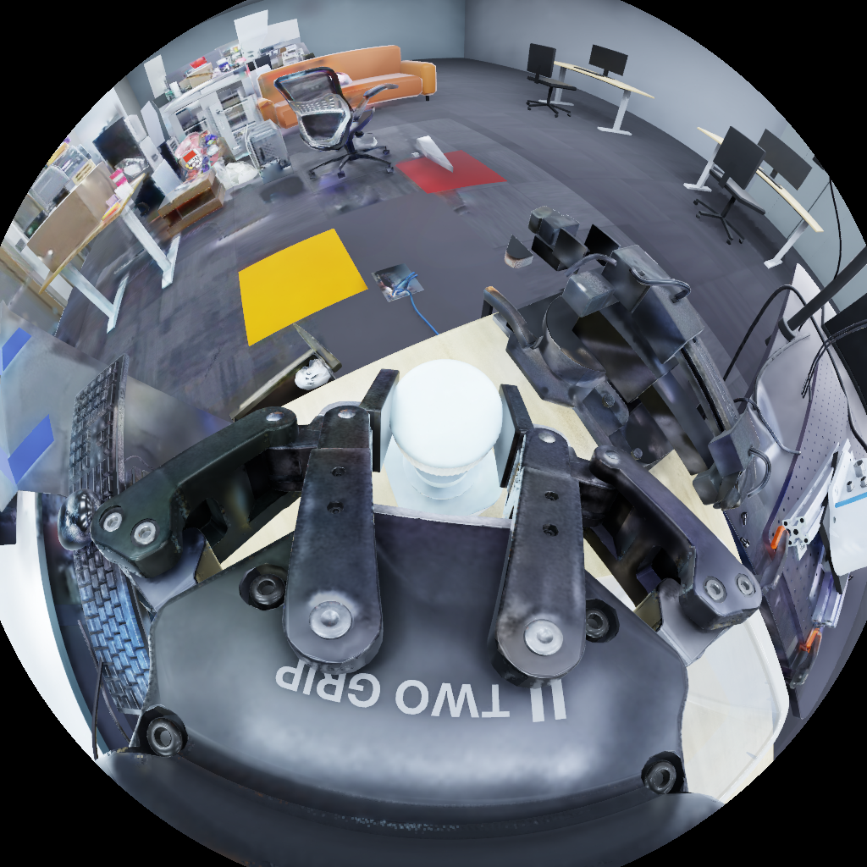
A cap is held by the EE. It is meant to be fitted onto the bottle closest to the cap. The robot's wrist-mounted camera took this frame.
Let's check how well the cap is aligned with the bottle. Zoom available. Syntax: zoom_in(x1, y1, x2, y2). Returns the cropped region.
zoom_in(340, 350, 530, 540)
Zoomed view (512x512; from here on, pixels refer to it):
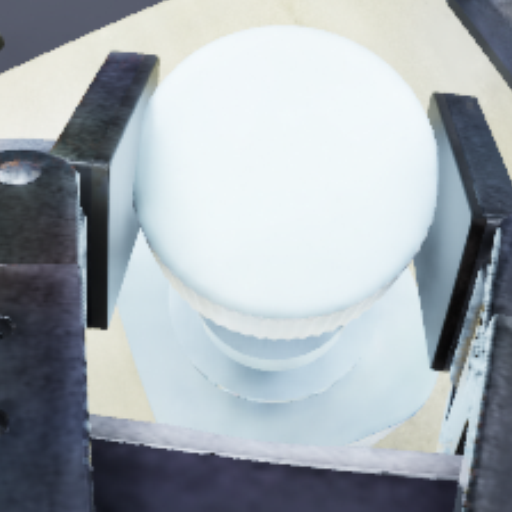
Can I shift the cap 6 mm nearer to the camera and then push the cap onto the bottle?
Not yet. Tilt the cap's back end 6° further from the camera, pivoting on its lower end. Then make that move, and slide it straight on.
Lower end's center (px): (281, 204)
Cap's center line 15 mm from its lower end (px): (284, 175)
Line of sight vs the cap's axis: 15°
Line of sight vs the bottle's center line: 16°
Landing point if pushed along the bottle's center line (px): (279, 245)
